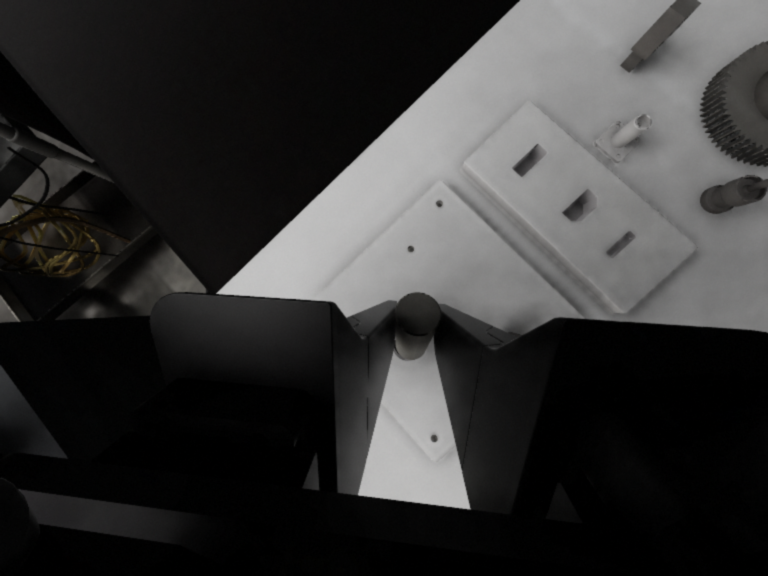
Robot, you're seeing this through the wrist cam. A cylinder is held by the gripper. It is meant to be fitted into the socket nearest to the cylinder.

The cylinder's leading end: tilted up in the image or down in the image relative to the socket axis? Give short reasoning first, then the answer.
Leading end at (411, 344)
30 mm back along its center line: (414, 328)
If it were straight, that would be at (411, 356)
The difference has a component of 27.1 px up in the image
At about 2.47 px/mm, that's 27.1 / 2.47 = 11.0 mm
Its tail end leans asin(11.0 / 30) = 22° that way, so its leading end points down in the image
Final answer: down
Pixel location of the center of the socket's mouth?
(408, 344)
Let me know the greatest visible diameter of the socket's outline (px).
32
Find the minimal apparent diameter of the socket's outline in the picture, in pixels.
31
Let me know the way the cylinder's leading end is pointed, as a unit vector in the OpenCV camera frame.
[0.05, 0.42, 0.91]
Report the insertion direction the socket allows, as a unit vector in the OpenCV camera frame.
[0.09, 0.06, 0.99]
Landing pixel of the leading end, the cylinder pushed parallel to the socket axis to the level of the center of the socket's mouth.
(410, 342)
